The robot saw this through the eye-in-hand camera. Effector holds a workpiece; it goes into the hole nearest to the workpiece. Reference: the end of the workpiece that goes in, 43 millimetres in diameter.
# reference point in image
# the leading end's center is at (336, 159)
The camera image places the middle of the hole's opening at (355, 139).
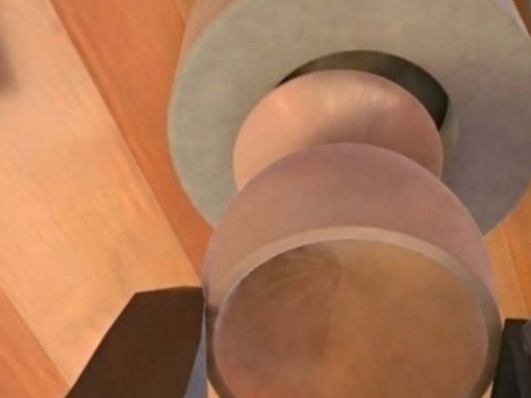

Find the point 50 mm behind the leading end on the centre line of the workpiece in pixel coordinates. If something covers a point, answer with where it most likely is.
(346, 317)
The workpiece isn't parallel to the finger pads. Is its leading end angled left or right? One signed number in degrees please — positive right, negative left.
-2
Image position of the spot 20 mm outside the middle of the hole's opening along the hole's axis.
(361, 193)
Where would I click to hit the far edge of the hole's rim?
(361, 217)
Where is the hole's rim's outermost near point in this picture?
(349, 50)
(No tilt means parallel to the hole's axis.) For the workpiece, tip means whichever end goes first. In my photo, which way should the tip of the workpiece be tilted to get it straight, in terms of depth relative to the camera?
Toward the camera
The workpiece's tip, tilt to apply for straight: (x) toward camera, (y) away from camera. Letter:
x
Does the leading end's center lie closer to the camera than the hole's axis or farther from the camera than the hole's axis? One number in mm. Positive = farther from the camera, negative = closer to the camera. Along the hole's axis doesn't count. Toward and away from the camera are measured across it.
-2.4
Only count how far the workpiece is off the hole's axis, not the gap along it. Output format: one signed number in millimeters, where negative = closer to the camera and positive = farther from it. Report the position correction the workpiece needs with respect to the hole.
2.4
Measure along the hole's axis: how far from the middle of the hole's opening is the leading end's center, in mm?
10.7 mm
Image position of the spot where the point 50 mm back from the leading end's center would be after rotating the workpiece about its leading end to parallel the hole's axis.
(347, 333)
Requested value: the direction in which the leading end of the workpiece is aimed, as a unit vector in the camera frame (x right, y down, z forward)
[0.07, -0.50, 0.86]
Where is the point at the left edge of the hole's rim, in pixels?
(256, 147)
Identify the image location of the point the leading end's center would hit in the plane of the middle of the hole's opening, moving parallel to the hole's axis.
(334, 131)
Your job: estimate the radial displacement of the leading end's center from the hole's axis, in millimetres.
5.0 mm
